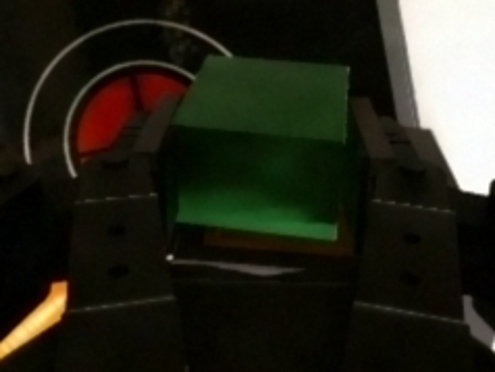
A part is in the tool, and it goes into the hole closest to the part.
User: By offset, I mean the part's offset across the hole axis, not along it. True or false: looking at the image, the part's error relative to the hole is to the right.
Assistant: False
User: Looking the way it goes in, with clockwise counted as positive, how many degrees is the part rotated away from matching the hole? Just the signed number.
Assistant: +7
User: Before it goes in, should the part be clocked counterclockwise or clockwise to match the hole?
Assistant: counterclockwise
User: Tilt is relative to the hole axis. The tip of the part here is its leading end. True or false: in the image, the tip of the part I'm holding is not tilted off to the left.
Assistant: True
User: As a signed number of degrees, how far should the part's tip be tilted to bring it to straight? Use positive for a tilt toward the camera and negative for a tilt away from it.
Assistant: +2°
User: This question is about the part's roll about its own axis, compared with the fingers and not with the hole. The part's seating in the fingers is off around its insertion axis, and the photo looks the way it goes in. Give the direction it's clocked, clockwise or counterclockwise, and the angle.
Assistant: clockwise, 8°
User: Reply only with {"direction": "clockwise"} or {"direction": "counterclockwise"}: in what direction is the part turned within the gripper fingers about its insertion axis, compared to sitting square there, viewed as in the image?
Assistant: {"direction": "clockwise"}
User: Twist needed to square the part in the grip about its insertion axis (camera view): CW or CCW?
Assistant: CCW
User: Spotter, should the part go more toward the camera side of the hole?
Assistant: No
